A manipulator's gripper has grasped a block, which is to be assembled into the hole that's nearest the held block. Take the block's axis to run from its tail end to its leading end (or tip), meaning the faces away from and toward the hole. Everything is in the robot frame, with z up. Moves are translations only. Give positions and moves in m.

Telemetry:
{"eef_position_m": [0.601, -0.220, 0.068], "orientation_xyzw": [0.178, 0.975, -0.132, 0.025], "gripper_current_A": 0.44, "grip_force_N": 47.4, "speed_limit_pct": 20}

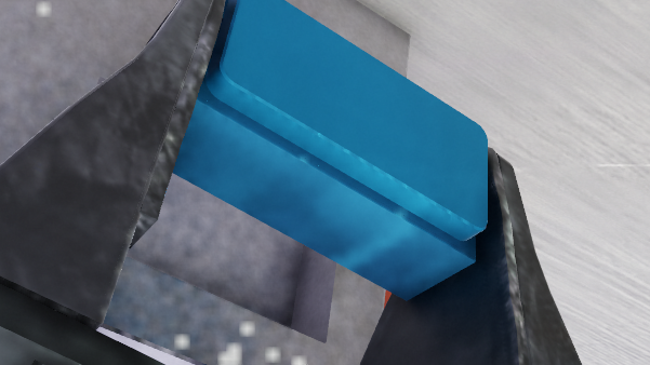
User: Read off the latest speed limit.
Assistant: 20%

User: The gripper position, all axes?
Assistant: [0.601, -0.220, 0.068]
